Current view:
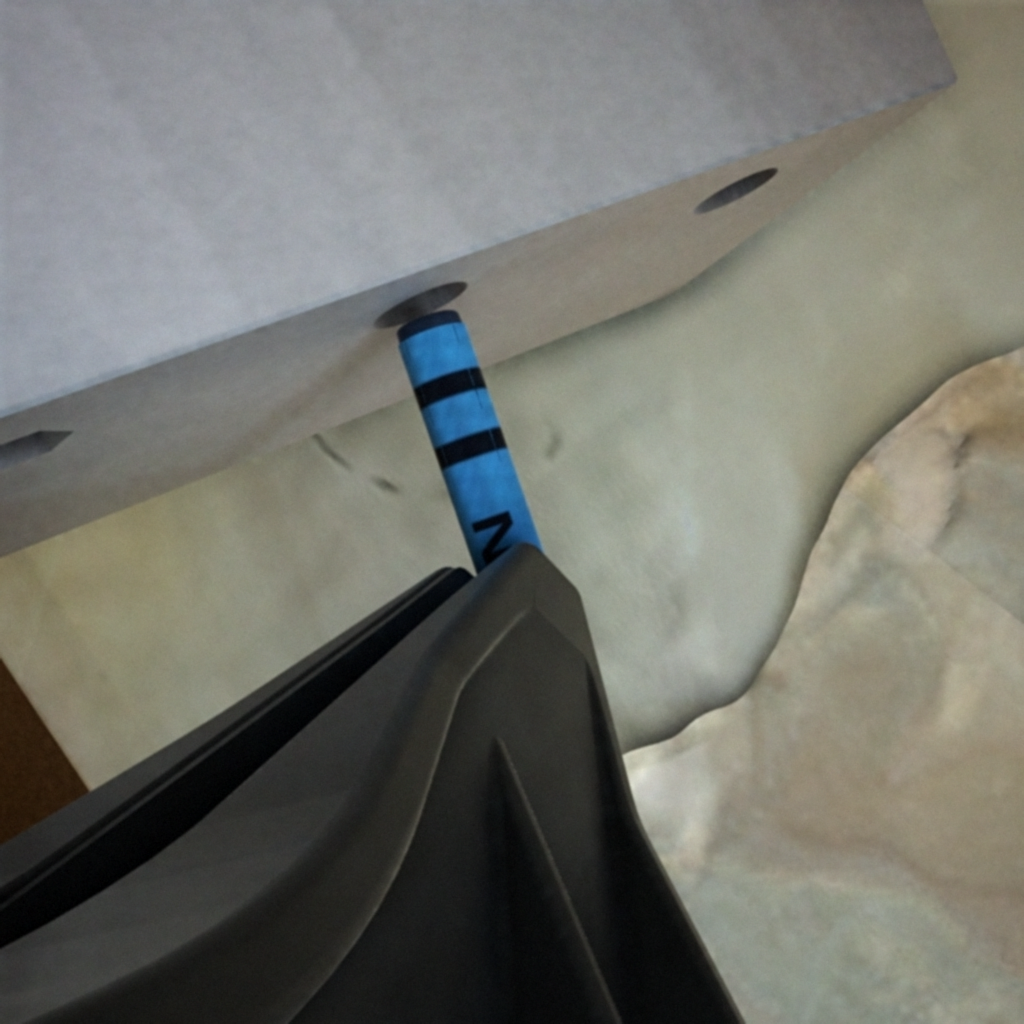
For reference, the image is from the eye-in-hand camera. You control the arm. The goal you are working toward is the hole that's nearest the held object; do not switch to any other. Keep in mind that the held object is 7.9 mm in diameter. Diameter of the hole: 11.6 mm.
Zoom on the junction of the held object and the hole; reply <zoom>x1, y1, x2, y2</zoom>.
<zoom>240, 190, 620, 570</zoom>
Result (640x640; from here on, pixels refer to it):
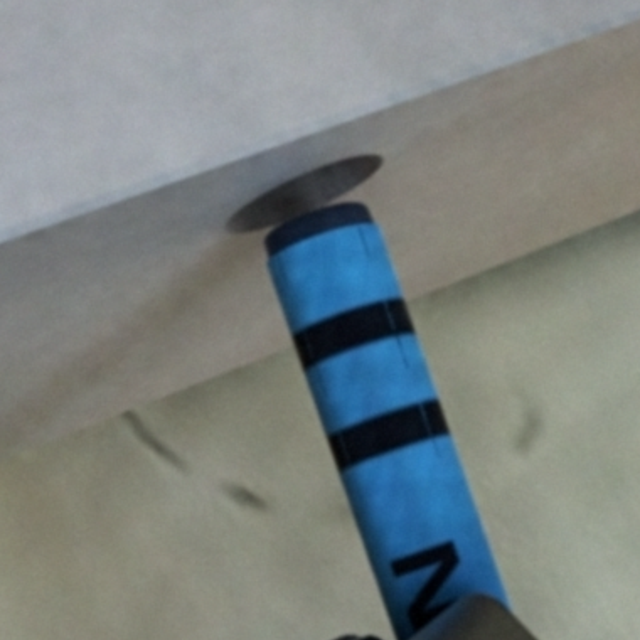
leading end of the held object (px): (313, 219)
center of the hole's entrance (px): (304, 194)
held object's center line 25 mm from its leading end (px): (437, 576)
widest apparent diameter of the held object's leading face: 111 px
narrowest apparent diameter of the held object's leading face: 22 px
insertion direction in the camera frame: [-0.41, -0.91, 0.00]
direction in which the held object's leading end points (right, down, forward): [-0.33, -0.94, 0.01]
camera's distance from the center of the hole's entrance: 12.4 cm
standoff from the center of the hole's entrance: 1.9 mm
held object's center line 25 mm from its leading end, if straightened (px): (469, 564)
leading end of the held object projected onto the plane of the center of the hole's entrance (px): (302, 193)
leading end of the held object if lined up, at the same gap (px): (315, 220)

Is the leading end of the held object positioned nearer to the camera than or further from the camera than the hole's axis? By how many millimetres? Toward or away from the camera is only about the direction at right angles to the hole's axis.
nearer, 0.6 mm

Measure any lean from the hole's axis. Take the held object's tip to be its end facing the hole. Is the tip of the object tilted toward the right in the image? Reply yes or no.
yes

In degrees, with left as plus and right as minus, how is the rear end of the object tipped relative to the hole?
+5°
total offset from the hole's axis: 0.6 mm
